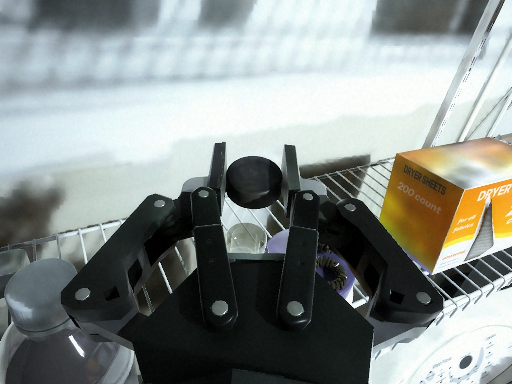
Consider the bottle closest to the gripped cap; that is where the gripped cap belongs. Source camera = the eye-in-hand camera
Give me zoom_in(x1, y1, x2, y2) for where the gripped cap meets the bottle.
zoom_in(190, 140, 320, 270)
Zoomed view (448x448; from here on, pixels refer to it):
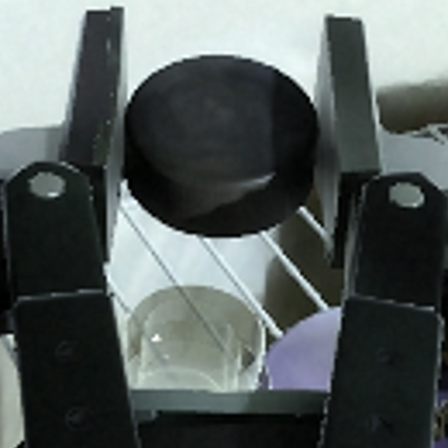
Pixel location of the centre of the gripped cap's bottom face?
(219, 167)
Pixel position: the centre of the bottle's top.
(196, 328)
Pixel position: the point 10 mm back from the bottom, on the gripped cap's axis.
(221, 121)
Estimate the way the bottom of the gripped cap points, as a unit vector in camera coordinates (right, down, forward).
[-0.04, 0.69, 0.72]
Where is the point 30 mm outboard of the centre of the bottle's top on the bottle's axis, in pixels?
(215, 190)
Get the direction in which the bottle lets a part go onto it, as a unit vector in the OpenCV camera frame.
[-0.12, 0.80, 0.59]
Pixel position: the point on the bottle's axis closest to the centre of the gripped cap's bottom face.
(218, 175)
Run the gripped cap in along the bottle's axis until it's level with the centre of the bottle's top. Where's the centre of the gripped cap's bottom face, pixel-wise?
(197, 320)
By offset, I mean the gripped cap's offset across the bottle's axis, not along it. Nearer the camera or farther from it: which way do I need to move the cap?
Nearer the camera.
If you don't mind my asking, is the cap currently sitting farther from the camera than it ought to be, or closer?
farther
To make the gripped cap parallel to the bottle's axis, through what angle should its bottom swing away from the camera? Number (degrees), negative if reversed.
-10
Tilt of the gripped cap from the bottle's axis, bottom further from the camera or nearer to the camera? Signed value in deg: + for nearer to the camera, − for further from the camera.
-10
